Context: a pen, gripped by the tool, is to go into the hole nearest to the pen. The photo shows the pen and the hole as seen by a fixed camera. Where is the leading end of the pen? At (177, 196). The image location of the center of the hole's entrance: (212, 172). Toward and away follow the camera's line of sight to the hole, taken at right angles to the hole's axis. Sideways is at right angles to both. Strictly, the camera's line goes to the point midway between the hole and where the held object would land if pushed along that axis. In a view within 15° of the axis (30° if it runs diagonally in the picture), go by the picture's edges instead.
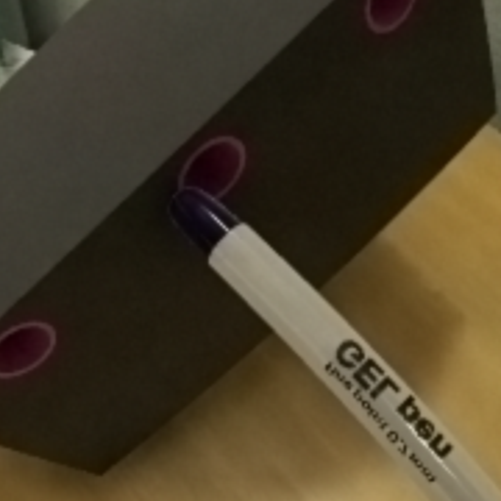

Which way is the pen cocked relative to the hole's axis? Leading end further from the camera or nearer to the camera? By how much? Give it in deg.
14 degrees nearer

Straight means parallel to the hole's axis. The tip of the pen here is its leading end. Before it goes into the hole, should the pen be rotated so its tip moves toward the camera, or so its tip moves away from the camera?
It should be rotated so its tip moves away from the camera.

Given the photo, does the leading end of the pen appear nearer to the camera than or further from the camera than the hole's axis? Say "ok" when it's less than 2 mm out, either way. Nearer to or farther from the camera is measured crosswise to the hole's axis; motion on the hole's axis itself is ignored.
Nearer

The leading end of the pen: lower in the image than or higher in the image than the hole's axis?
Lower

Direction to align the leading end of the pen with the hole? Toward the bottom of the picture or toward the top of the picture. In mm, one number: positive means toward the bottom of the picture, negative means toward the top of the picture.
-8.6

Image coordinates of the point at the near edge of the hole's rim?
(197, 155)

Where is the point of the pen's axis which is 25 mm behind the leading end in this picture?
(266, 282)

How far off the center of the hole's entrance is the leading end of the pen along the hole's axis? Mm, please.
1.8 mm

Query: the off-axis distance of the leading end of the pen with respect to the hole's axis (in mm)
9.8
